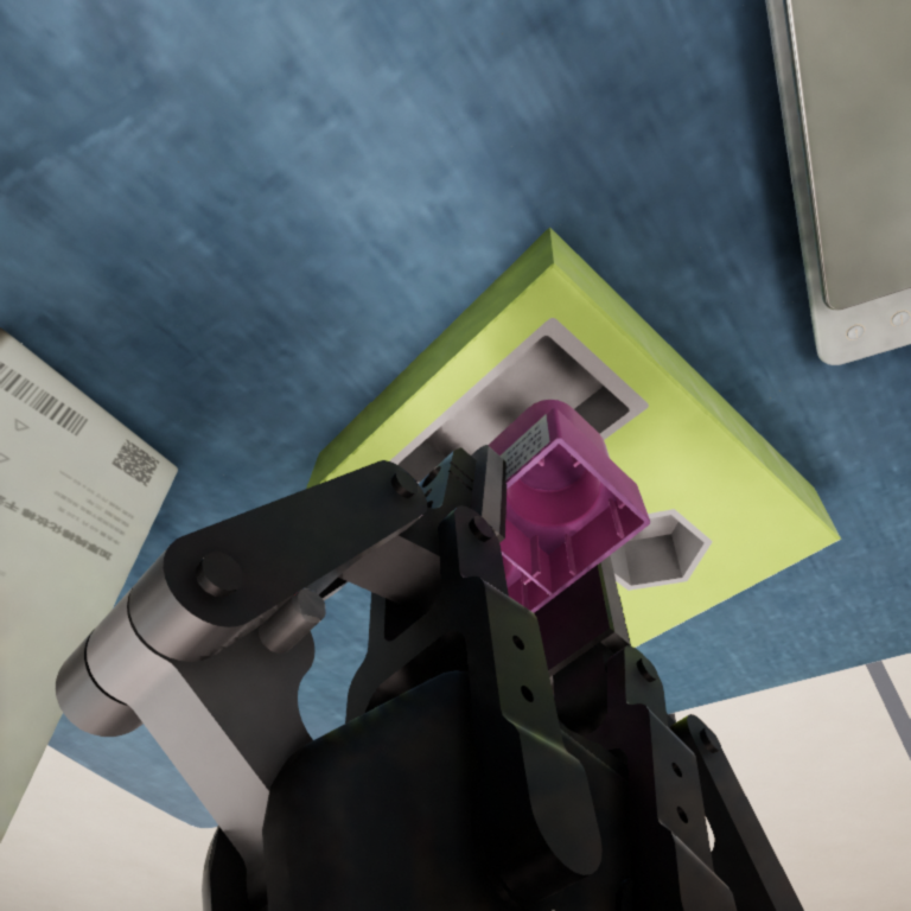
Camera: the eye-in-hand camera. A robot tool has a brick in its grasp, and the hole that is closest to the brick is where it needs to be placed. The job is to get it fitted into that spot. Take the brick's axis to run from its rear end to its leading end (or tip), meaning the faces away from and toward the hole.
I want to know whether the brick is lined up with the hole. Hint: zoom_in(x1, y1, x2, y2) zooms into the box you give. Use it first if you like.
zoom_in(260, 180, 750, 670)
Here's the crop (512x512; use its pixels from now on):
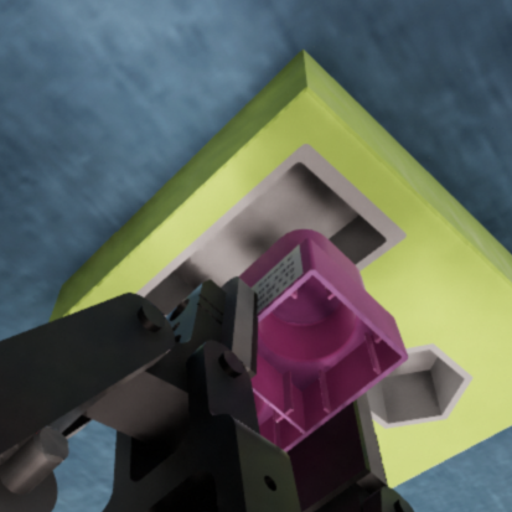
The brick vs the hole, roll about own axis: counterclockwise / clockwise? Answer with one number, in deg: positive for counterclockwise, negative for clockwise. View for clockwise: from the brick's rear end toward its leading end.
0
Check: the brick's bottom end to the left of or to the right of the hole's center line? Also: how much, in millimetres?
0.5 mm right
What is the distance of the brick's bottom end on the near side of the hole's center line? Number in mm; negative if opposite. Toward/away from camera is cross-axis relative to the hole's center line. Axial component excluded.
-0.4
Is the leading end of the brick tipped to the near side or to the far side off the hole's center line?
far side
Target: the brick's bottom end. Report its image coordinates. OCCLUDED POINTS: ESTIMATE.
(261, 319)
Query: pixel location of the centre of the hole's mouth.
(259, 270)
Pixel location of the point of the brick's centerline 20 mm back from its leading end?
(261, 357)
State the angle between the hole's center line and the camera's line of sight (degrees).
37
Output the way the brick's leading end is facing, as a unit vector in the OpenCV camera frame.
[0.07, -0.43, 0.90]
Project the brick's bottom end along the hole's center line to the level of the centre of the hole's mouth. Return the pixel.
(261, 271)
